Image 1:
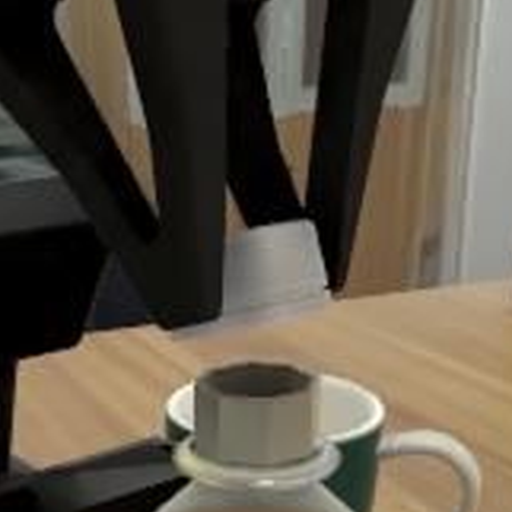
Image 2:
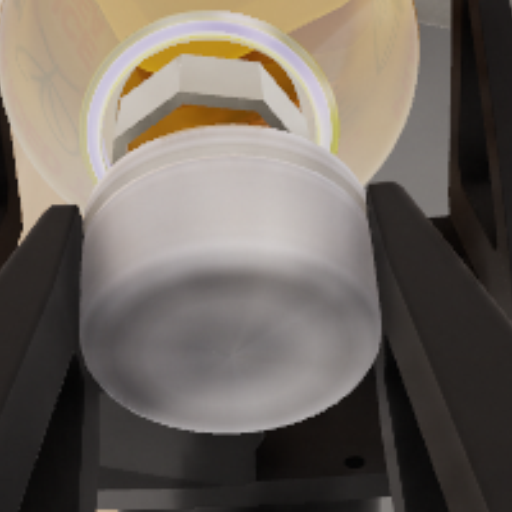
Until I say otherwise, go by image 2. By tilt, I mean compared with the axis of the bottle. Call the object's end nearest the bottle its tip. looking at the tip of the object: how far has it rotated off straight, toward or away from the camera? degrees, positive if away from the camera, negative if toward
-18°
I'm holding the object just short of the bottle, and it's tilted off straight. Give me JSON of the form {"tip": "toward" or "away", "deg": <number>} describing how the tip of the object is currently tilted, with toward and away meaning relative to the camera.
{"tip": "toward", "deg": 18}
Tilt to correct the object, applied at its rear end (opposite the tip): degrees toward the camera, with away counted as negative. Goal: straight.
18°
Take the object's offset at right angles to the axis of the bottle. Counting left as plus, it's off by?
-2 mm
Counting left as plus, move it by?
2 mm
